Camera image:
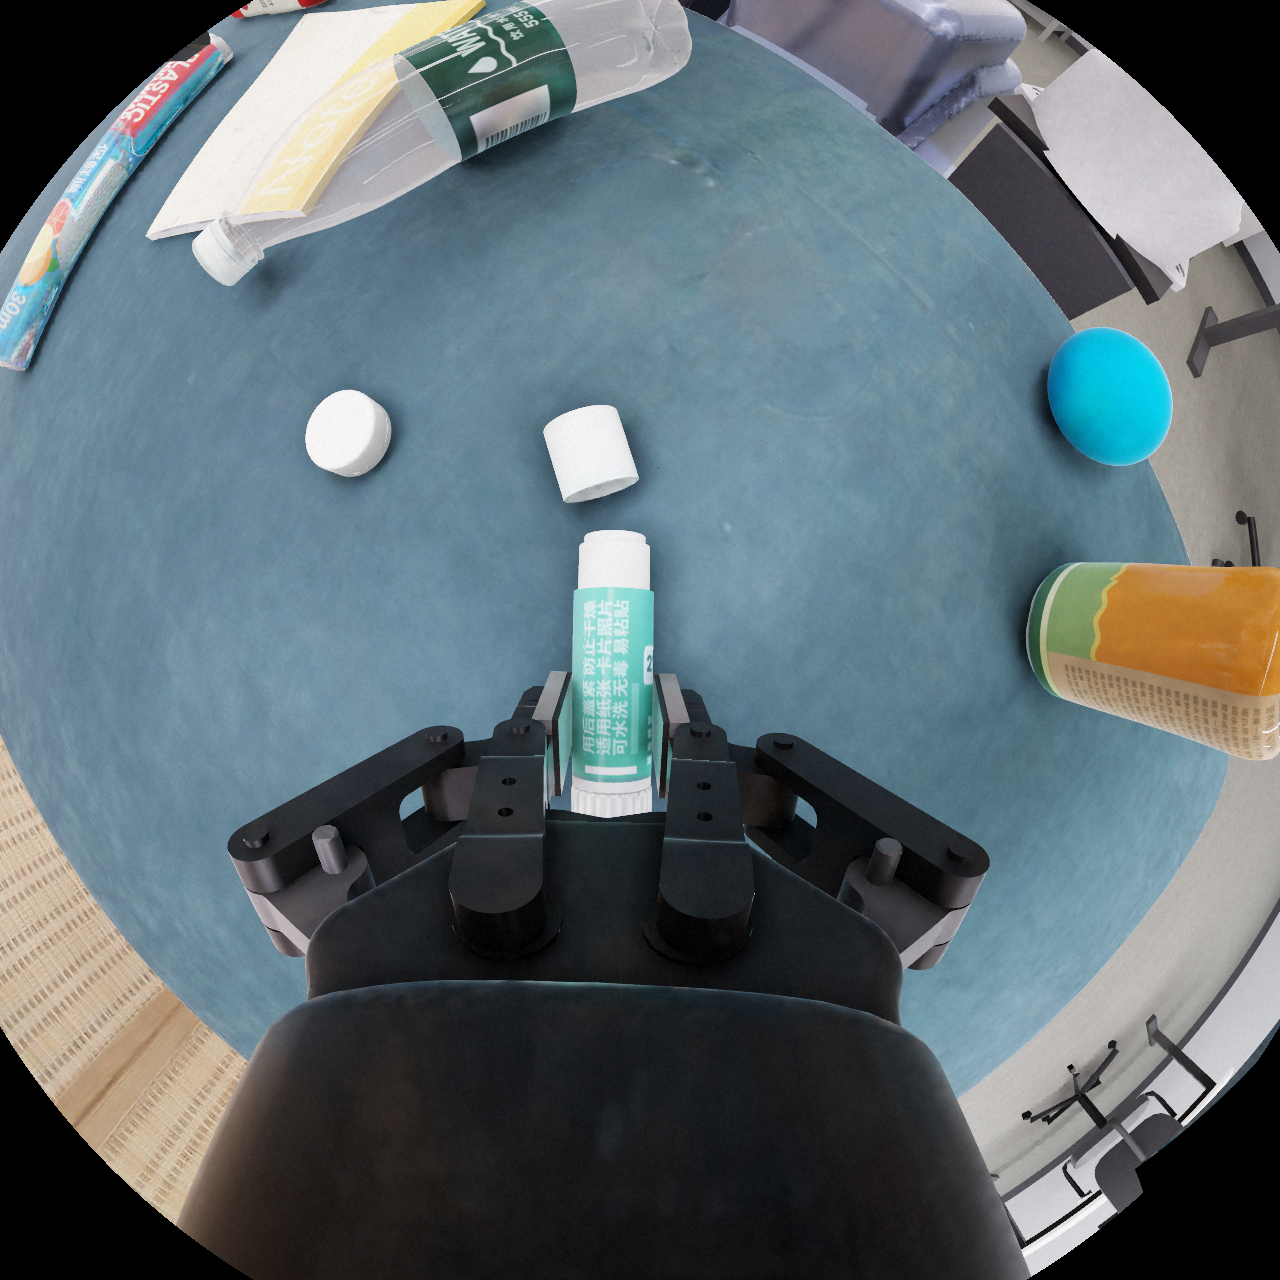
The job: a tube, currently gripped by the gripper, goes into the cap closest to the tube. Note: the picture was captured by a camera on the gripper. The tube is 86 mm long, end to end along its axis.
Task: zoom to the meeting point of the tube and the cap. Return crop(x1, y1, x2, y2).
crop(380, 400, 830, 850)
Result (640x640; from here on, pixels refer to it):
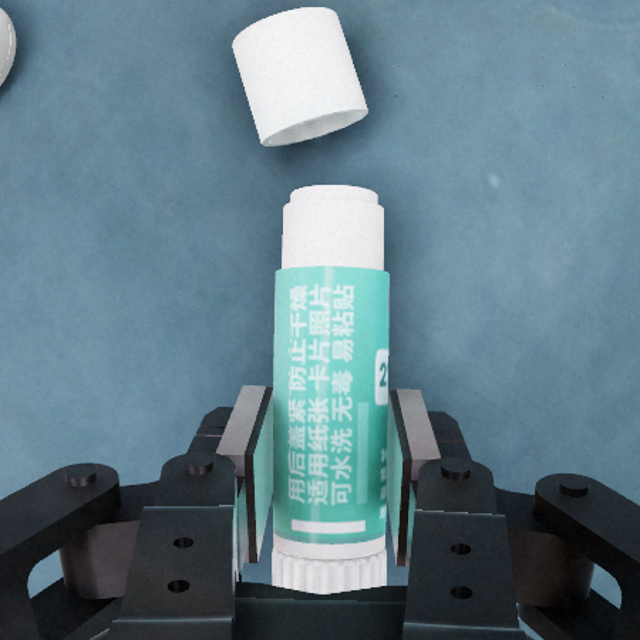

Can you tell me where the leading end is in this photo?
[334, 194]

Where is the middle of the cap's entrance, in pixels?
[315, 128]

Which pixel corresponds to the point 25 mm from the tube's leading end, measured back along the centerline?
[331, 311]

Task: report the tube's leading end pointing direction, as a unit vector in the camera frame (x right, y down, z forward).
[0.01, -1.00, 0.03]

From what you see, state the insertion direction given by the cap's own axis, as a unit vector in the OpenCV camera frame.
[-0.29, -0.95, -0.12]

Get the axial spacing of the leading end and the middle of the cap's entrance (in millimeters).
16

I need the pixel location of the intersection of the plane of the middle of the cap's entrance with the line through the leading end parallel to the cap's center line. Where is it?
[311, 123]

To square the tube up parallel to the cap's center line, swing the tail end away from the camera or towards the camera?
away

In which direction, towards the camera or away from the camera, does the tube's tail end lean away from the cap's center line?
towards

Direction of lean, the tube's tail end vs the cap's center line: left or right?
left

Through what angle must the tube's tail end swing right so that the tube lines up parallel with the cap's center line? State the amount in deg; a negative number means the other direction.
18

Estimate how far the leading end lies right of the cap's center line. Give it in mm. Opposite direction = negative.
0

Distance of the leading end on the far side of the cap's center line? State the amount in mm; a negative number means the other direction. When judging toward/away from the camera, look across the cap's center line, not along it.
-7

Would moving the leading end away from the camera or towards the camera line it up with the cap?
away
